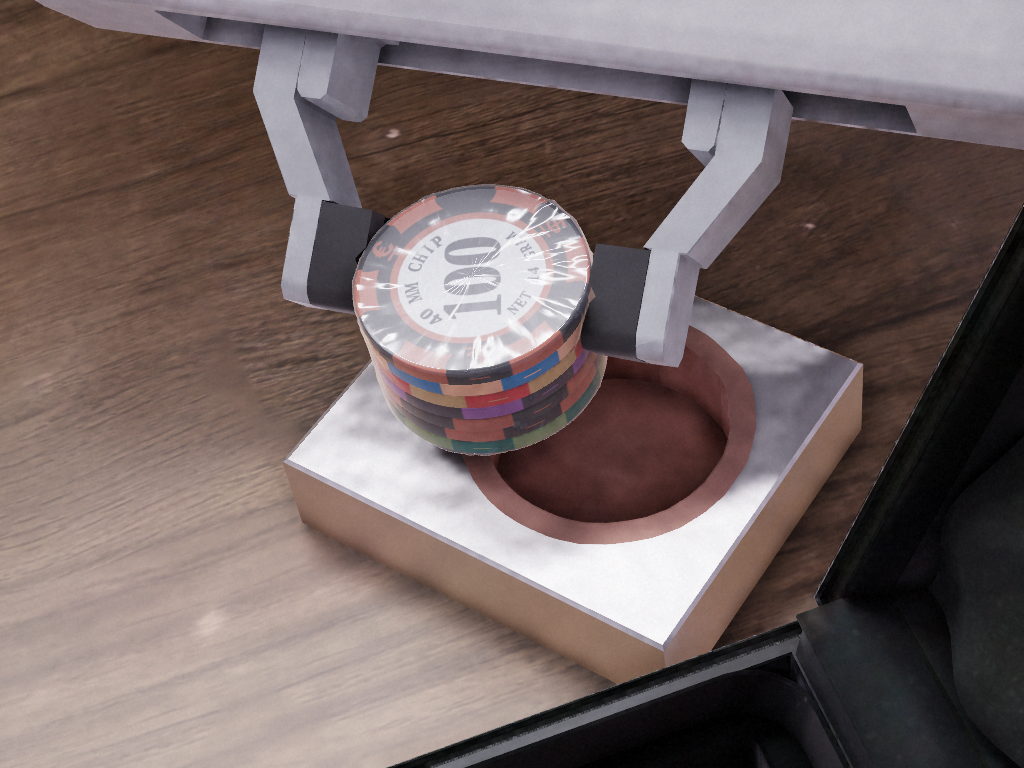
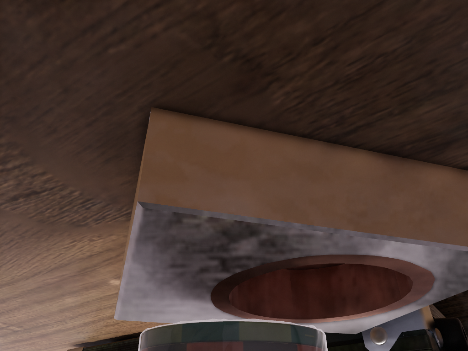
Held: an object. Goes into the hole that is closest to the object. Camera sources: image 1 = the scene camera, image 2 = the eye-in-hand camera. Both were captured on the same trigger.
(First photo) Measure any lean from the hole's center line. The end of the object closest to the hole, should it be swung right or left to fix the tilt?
It should be swung left.
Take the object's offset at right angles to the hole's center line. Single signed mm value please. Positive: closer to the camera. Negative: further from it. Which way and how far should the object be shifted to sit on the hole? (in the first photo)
10.6
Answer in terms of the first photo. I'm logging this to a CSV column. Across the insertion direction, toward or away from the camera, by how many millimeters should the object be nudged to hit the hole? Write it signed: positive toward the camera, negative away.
10.6
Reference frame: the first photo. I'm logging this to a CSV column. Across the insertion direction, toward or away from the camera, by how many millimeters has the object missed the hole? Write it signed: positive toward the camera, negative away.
-10.6
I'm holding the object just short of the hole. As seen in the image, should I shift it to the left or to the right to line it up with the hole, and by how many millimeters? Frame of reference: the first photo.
To the right, 18.3 mm
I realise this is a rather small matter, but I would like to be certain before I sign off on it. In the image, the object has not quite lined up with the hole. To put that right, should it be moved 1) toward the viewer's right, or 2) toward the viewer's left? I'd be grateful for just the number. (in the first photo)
1
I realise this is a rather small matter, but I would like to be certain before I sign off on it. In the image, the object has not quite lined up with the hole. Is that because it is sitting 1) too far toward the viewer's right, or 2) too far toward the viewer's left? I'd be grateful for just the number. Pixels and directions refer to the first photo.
2
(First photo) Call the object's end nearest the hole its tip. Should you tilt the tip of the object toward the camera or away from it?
toward
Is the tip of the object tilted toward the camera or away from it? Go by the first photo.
away
